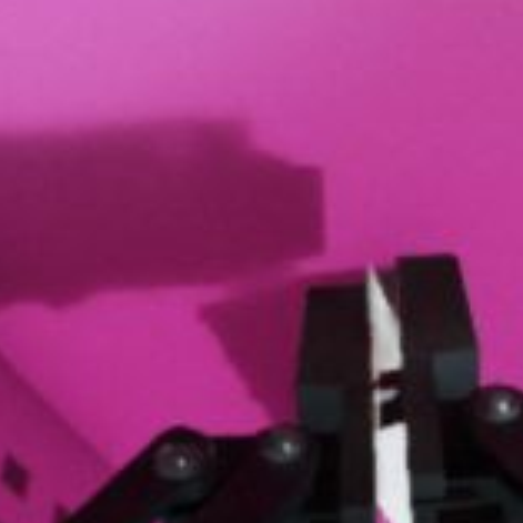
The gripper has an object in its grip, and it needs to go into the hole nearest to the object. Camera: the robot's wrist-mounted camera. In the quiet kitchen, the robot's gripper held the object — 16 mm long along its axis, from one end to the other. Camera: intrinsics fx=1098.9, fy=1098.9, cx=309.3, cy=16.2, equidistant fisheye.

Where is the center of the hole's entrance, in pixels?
(379, 397)
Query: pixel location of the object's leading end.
(388, 370)
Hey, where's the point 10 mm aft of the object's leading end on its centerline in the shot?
(377, 304)
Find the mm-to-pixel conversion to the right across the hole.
7.9
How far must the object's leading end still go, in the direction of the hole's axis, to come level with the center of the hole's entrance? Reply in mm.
5.1 mm
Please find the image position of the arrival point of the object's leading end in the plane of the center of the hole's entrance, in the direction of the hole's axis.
(403, 397)
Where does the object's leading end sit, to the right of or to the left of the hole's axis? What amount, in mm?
2.6 mm right
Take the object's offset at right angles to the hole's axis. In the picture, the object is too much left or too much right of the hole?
Too much right
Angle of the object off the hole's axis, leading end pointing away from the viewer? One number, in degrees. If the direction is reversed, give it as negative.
-1
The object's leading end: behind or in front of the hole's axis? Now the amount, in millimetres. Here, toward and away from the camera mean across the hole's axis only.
2.2 mm in front
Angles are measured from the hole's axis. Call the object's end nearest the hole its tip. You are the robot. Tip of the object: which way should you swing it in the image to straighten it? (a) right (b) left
a
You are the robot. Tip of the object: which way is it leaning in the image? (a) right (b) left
b
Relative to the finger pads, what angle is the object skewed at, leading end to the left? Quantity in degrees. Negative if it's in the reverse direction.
-4
